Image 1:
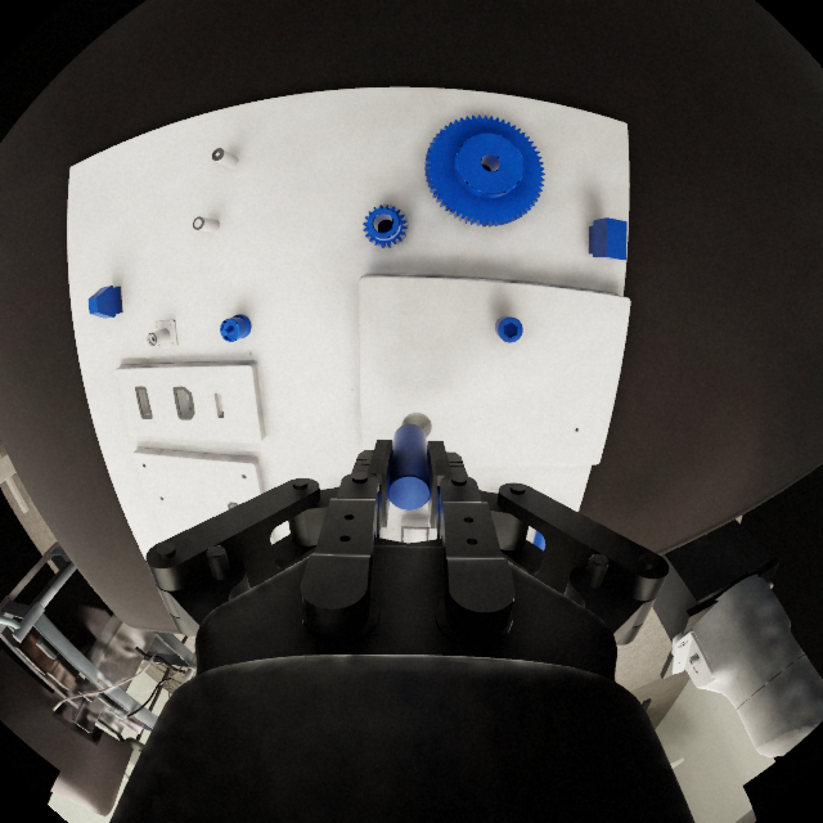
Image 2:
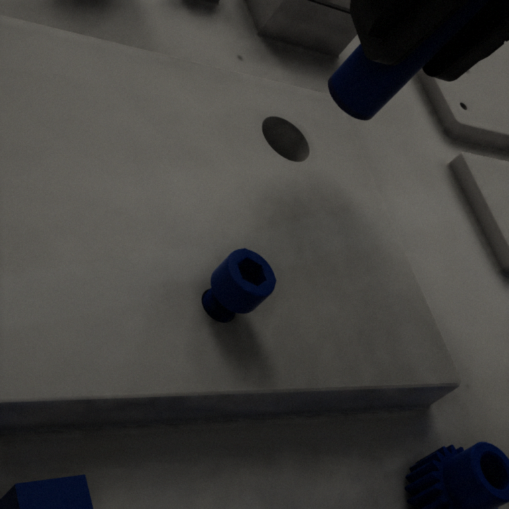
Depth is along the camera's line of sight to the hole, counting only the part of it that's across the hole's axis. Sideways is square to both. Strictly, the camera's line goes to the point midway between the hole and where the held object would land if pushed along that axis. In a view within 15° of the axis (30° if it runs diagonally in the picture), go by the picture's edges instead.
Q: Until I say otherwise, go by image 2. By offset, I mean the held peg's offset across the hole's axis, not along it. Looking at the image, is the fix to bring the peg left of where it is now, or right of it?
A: The fix is to bring it left.

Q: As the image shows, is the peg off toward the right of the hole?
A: Yes
